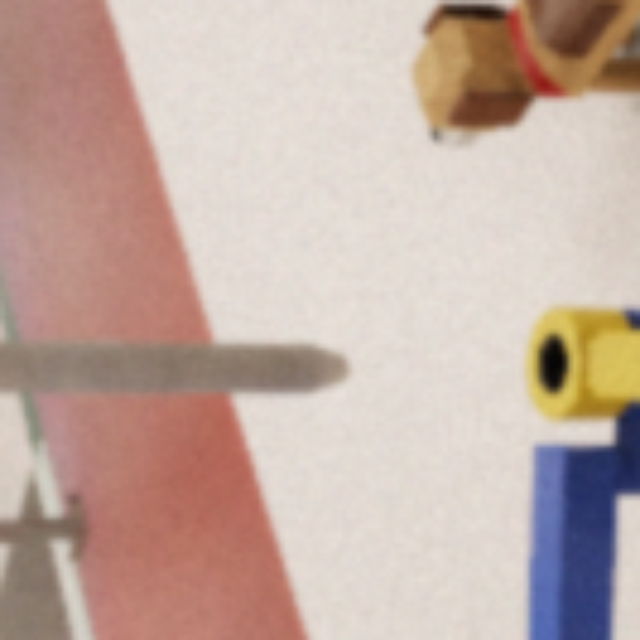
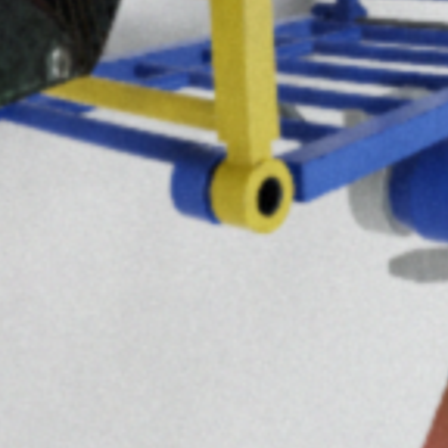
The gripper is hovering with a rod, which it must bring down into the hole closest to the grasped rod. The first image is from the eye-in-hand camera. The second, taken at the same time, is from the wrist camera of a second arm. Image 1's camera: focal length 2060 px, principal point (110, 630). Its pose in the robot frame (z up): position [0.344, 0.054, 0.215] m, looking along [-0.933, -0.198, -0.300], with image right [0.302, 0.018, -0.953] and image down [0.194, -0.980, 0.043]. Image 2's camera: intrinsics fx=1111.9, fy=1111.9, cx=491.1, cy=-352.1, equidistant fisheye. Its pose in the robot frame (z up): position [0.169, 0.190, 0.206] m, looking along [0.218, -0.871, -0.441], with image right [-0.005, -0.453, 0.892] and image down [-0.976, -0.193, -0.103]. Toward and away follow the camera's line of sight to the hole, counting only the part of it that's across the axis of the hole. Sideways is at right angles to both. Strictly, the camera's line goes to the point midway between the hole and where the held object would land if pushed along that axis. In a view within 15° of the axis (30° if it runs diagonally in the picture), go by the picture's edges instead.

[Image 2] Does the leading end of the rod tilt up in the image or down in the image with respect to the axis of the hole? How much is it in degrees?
down, 12°
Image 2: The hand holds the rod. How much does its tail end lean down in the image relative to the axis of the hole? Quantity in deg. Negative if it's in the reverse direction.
-12
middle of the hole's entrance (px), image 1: (552, 364)
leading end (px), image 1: (341, 369)
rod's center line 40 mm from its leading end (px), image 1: (63, 367)
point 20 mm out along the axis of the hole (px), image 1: (406, 365)
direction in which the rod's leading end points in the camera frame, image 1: [0.86, -0.06, 0.51]
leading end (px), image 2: (394, 266)
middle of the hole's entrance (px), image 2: (270, 196)
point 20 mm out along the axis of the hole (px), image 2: (365, 215)
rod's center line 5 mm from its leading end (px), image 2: (419, 265)
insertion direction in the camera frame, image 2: [-0.89, 0.10, 0.44]
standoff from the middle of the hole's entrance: 24.7 mm
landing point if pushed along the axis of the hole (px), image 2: (275, 241)
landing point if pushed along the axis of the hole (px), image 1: (517, 368)
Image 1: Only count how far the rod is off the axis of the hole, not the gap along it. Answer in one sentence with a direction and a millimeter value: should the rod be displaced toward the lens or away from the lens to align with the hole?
It should be displaced 8.9 mm toward the lens.
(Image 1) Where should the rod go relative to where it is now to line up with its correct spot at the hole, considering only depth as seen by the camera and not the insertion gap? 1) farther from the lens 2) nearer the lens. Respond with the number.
2
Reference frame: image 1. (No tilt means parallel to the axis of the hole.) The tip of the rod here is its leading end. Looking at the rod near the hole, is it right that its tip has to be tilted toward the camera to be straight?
Yes
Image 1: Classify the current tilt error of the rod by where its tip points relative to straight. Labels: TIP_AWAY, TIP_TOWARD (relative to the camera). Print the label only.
TIP_AWAY
